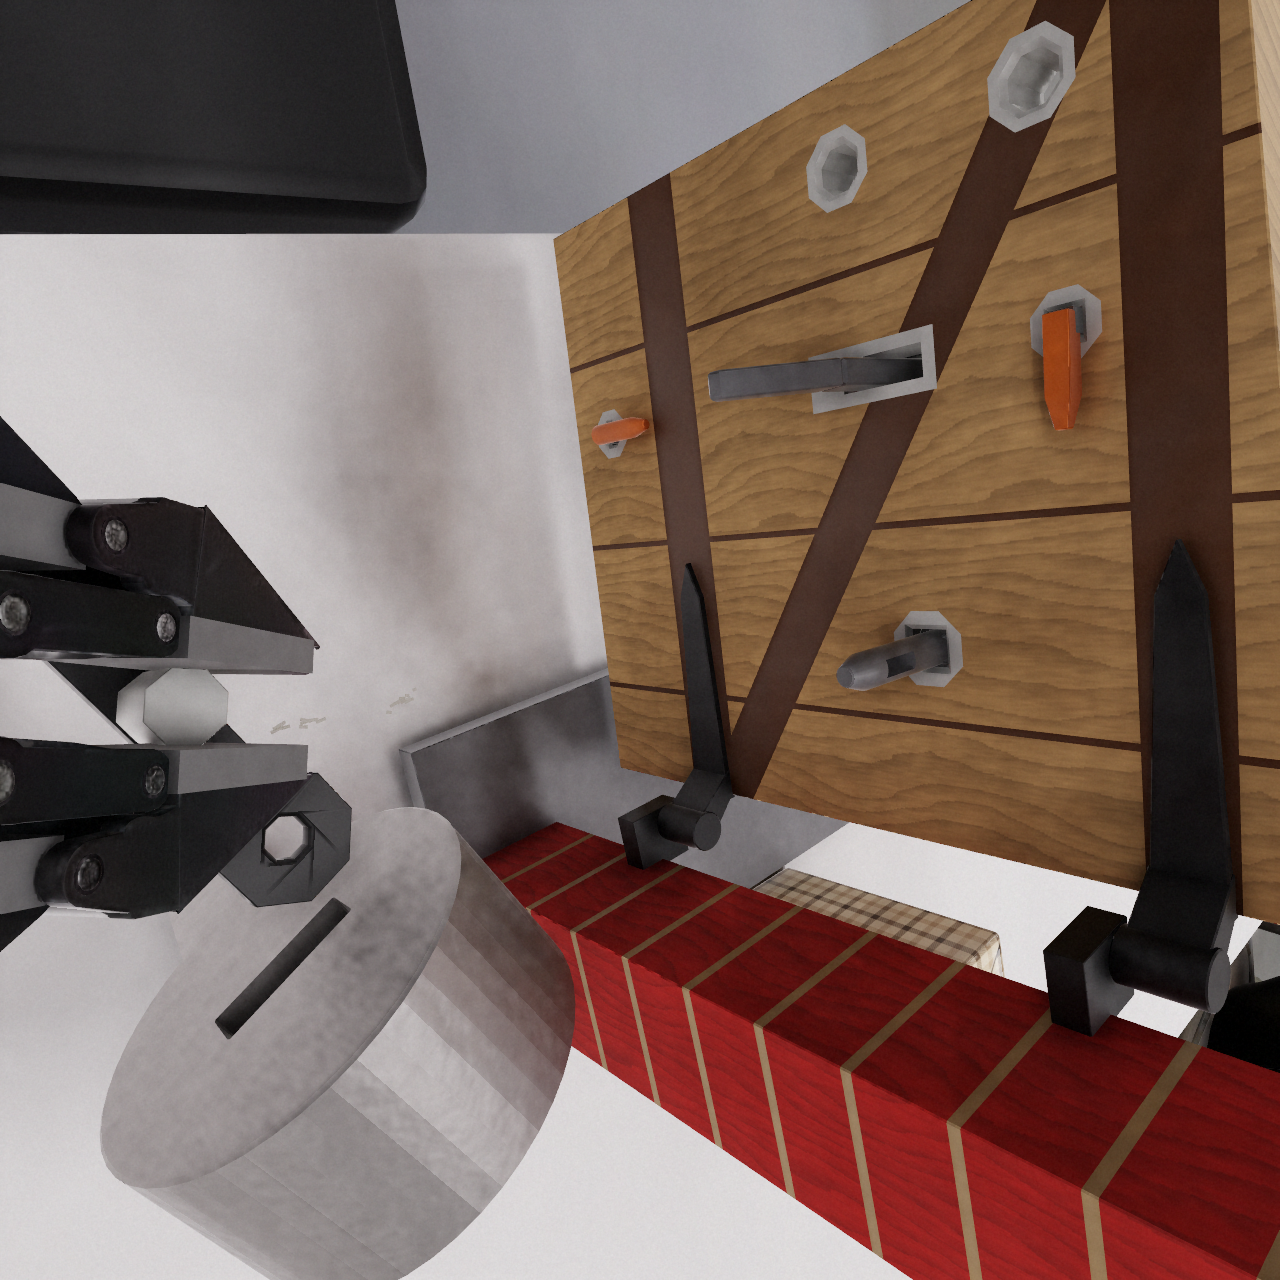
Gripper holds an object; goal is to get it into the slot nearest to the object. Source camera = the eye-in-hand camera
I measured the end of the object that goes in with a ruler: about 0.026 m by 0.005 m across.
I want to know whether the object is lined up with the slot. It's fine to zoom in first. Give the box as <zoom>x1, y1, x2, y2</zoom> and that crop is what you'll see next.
<zoom>50, 560, 570, 1080</zoom>
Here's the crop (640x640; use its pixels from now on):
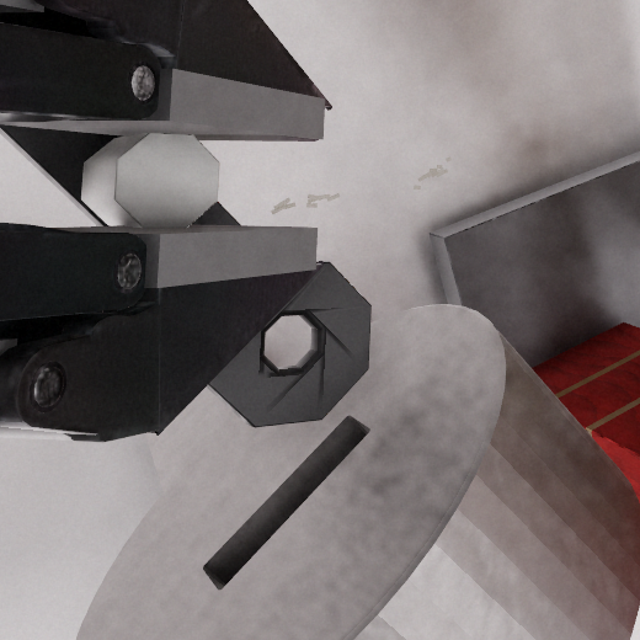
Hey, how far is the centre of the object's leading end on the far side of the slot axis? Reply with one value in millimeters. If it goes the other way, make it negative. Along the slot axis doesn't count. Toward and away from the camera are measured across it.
+1.4
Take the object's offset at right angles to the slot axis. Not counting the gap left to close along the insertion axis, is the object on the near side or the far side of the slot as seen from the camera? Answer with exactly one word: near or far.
far
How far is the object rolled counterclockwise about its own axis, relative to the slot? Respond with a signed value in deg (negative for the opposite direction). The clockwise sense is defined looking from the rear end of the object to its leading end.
+5
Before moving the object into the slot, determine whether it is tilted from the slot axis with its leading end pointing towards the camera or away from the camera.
Towards
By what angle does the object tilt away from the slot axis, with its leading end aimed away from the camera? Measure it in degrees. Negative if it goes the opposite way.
-3
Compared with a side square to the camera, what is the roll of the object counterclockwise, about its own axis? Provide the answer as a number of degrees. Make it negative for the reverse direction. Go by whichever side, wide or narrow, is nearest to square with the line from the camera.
+9
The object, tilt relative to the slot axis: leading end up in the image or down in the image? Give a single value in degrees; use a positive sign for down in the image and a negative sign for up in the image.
0
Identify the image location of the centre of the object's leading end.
[340, 392]
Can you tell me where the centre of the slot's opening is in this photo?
[288, 497]
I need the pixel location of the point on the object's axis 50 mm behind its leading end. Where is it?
[122, 177]
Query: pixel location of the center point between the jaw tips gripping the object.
[229, 182]
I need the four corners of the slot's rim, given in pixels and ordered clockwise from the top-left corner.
[348, 414], [371, 429], [219, 591], [201, 567]
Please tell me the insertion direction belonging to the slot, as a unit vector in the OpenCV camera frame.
[0.49, 0.76, 0.43]
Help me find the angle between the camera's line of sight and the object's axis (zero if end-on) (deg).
68°
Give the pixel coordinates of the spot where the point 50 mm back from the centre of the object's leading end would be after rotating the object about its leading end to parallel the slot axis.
[125, 179]
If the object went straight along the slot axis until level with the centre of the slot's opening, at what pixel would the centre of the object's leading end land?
[363, 415]
